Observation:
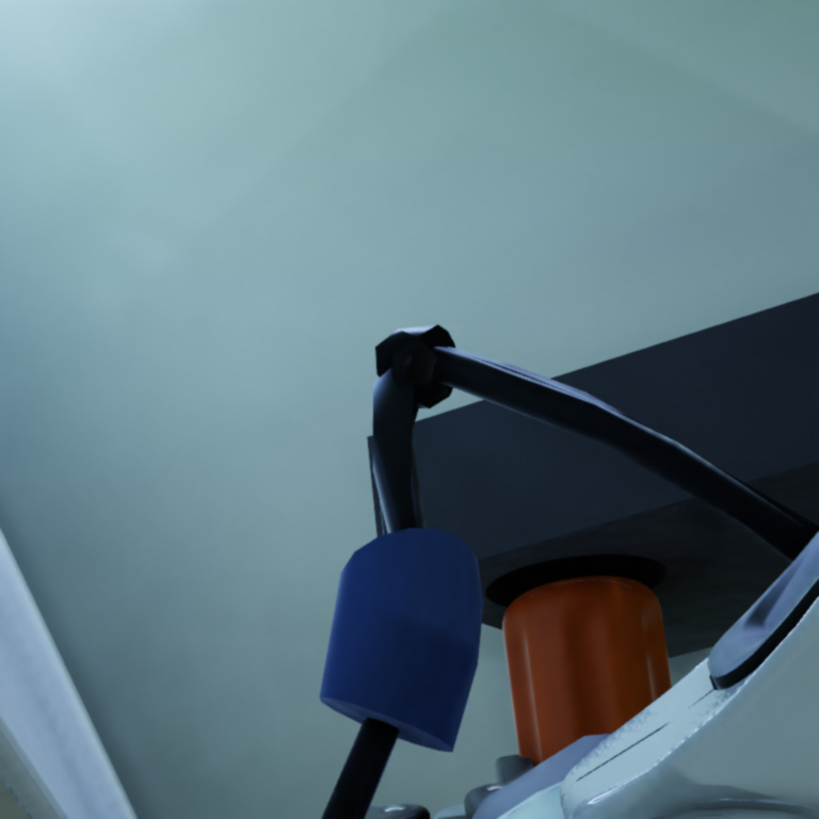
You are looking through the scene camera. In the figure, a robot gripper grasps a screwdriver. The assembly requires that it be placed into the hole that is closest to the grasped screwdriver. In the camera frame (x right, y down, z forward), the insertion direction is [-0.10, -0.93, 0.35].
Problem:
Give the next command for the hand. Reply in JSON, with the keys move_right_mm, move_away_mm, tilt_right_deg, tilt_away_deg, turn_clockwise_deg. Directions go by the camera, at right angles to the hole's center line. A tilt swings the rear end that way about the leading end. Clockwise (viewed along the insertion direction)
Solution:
{"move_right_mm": -0.1, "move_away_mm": -0.5, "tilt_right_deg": -1, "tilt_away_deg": 0, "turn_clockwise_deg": 0}
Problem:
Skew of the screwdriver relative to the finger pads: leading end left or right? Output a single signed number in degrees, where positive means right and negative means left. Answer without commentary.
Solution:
0
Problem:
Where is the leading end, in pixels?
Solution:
(578, 594)
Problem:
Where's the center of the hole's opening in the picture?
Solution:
(576, 583)
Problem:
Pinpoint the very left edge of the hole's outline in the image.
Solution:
(485, 594)
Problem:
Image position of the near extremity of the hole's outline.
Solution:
(573, 556)
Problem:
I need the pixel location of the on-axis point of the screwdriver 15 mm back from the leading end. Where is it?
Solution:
(588, 669)
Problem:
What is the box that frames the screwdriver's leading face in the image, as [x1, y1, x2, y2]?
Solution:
[506, 571, 649, 616]
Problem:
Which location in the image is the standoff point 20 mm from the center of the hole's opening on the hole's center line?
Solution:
(589, 683)
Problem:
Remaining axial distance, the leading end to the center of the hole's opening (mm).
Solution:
2.2 mm
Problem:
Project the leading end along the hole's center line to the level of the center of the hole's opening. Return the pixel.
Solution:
(576, 583)
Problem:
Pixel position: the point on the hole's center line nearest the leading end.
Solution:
(577, 594)
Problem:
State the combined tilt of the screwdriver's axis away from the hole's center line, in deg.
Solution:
1
